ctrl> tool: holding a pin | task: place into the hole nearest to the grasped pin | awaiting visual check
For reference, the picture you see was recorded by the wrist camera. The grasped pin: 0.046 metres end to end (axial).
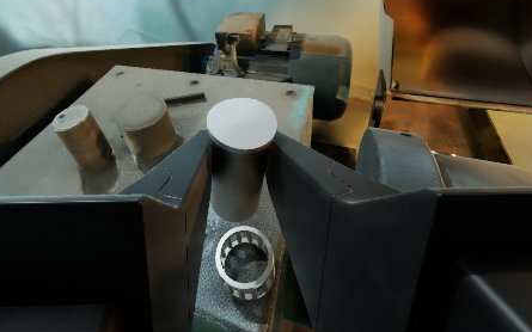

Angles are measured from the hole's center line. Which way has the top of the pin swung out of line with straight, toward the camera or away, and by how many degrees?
Toward the camera, 4°

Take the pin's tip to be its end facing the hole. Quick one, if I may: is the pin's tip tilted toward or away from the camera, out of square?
Away

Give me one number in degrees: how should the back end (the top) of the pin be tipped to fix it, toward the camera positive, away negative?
-4°

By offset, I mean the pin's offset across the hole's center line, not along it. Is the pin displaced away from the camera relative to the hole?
Yes

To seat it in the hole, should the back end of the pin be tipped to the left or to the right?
left

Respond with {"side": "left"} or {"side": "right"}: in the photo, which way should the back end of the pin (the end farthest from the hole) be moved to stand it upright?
{"side": "left"}

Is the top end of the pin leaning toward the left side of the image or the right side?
Right side
